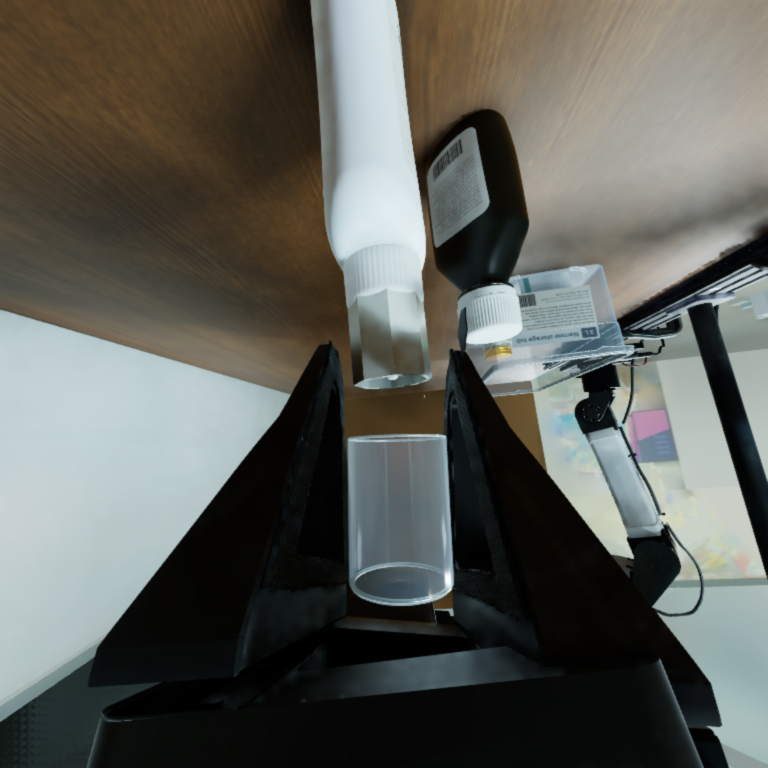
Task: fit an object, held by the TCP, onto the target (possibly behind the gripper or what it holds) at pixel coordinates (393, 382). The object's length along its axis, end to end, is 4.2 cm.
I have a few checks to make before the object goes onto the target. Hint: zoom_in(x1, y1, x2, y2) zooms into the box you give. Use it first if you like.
zoom_in(210, 330, 500, 620)
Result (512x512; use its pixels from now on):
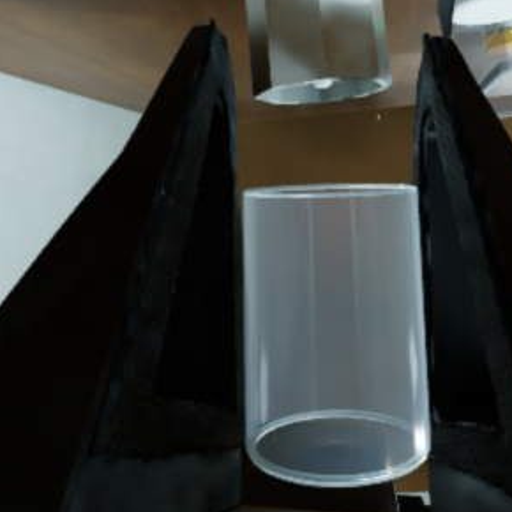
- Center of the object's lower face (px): [329, 189]
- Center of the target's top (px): [323, 92]
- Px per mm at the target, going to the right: 5.4
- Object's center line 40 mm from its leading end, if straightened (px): [352, 429]
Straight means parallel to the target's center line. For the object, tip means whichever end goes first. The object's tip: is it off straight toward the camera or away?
Away, by 3.3°.
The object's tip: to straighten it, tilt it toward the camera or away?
Toward, by 3.3°.
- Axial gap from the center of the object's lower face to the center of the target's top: 1.8 cm
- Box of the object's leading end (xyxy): [243, 183, 416, 193]
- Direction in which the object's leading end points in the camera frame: [-0.02, -0.98, 0.22]
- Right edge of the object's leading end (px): [416, 186]
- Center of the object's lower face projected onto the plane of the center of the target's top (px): [320, 92]
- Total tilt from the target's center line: 4.9°
